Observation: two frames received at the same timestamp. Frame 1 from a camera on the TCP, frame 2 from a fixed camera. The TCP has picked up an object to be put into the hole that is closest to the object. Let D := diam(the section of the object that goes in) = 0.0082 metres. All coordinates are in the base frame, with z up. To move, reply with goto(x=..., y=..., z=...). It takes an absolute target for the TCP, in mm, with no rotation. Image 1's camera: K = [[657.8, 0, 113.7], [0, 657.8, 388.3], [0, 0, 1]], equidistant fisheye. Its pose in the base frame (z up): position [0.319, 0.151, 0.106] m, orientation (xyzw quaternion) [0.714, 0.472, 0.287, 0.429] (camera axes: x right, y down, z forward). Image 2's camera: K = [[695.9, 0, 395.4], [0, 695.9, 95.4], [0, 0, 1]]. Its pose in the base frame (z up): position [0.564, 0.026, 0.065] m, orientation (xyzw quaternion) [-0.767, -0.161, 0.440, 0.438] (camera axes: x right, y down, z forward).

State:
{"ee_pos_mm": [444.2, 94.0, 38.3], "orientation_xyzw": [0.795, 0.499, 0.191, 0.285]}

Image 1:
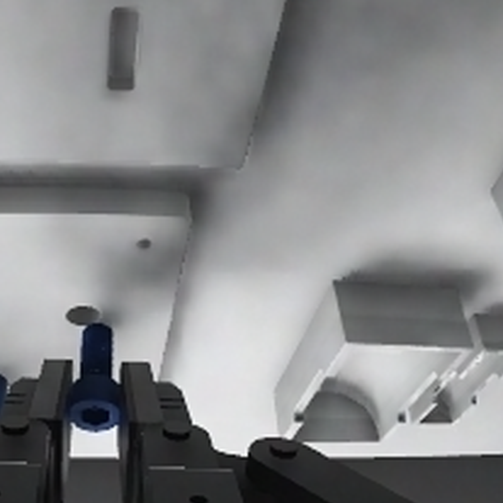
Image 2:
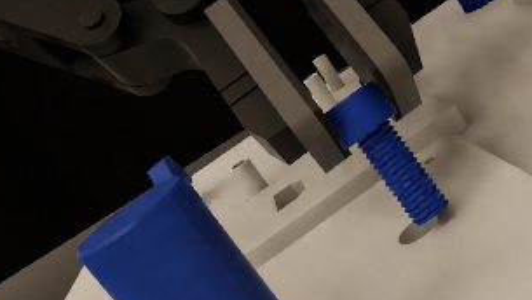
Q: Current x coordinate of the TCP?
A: 444.2 mm
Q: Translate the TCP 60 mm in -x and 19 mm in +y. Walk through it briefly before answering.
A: Now at [444.2, 94.0, 38.3]
Move by [-60.0, 19.0, 0.0]
x: 444.2 - 60.0 = 384.2
y: 94.0 + 19.0 = 113.0
z: 38.3 + 0.0 = 38.3
=> goto(x=384.2, y=113.0, z=38.3)
